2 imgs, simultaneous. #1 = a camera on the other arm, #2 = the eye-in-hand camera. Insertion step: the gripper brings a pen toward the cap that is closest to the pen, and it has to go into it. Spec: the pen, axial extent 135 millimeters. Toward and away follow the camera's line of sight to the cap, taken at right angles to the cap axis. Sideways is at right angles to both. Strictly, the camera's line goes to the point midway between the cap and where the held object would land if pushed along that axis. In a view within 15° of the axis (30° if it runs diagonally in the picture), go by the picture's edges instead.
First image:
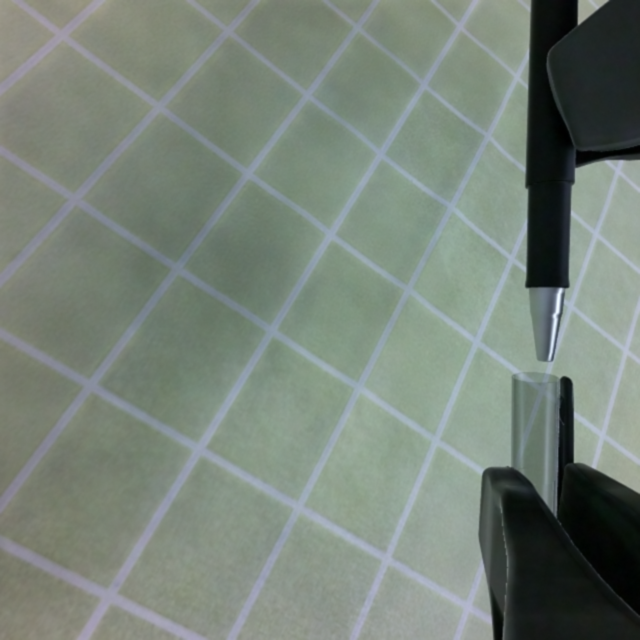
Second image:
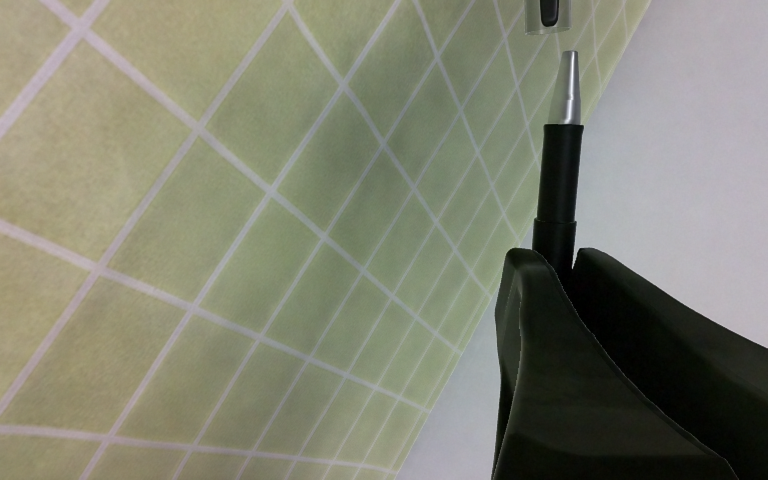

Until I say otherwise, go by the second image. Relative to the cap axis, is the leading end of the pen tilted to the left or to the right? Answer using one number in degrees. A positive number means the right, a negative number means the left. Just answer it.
5
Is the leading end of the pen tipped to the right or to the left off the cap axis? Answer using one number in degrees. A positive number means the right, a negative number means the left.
5
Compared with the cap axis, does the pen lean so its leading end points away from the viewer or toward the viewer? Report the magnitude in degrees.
Away, 3°
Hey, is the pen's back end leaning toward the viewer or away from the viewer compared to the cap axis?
Toward
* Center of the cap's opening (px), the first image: [535, 377]
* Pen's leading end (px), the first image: [544, 361]
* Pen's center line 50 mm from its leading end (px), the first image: [551, 121]
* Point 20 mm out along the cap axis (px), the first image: [536, 286]
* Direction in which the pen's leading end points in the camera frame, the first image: [-0.01, 1.00, 0.03]
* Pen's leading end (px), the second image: [570, 51]
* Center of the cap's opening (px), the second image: [548, 31]
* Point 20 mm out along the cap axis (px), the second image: [549, 126]
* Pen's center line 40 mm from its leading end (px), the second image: [553, 234]
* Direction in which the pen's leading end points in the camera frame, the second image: [0.02, -0.98, -0.20]
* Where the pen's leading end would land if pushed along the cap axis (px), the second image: [570, 28]
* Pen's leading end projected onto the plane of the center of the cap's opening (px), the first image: [544, 382]
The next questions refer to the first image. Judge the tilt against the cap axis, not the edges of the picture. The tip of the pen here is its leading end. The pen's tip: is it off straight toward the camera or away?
Toward, by 6°.
